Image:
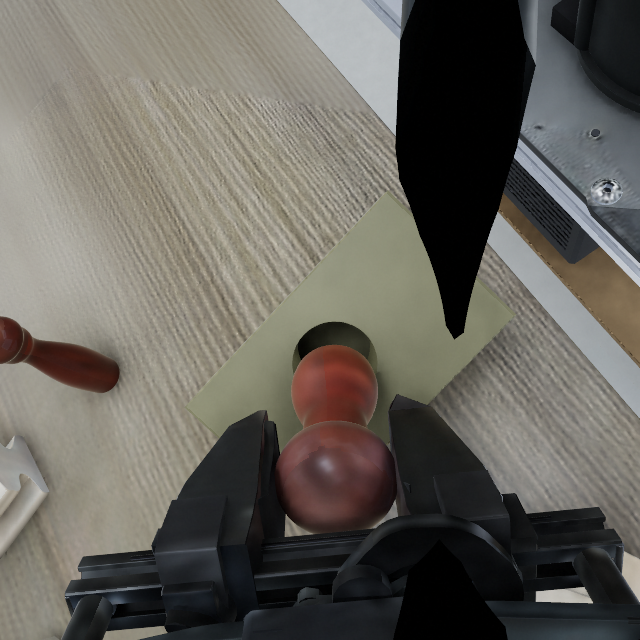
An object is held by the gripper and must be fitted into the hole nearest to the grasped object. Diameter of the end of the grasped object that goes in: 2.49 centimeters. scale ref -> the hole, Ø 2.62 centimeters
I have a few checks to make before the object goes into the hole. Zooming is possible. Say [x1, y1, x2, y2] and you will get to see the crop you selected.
[190, 240, 490, 540]
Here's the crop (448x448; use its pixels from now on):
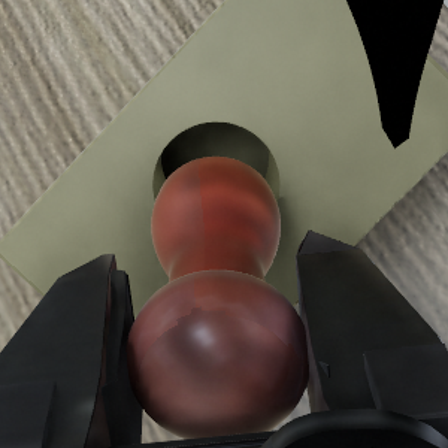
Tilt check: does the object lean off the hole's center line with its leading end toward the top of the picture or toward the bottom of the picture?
Up
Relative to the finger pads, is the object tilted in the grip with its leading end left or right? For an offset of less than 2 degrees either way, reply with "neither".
neither
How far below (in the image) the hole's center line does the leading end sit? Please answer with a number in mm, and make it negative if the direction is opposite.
3.6
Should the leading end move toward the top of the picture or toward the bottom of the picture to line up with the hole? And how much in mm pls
Up, 3.6 mm
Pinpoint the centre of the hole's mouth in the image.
(216, 185)
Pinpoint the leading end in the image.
(215, 208)
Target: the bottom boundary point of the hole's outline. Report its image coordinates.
(216, 247)
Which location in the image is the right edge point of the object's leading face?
(275, 209)
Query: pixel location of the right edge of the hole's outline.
(280, 185)
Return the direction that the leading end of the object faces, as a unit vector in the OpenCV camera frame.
[0.01, -0.38, 0.92]
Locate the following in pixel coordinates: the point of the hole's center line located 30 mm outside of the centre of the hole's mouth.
(218, 218)
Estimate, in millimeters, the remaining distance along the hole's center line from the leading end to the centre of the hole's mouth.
Hard to tell when looking along the axis: about 0 to 12 mm. A side view would settle it.
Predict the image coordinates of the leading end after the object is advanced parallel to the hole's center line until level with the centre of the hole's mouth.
(215, 202)
